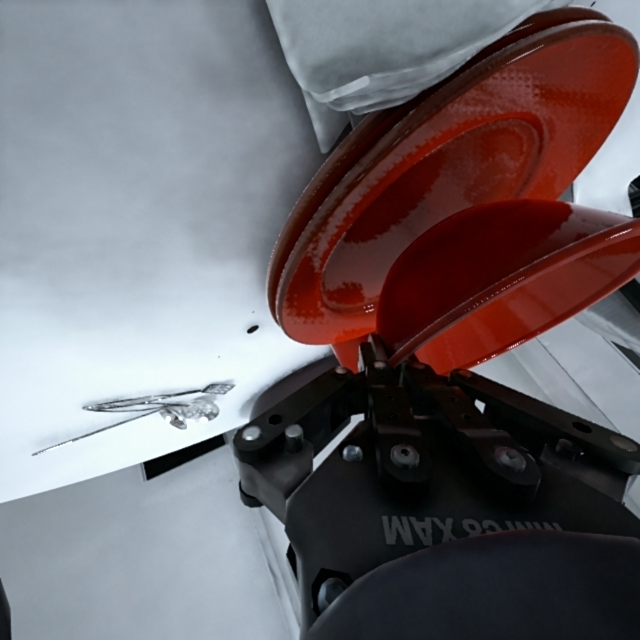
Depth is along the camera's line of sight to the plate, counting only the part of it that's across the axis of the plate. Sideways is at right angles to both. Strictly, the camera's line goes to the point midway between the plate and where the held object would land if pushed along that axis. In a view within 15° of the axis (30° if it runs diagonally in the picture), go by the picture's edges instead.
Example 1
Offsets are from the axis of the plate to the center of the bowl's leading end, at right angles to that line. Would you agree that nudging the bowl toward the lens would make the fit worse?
Yes
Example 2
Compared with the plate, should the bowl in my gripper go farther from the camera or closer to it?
It should go farther from the camera.
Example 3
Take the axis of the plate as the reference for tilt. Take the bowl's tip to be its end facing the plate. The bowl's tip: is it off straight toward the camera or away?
Away, by 9°.
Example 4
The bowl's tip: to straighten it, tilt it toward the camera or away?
Toward, by 9°.
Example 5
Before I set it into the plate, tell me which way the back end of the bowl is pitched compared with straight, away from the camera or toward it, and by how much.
Toward the camera by 9°
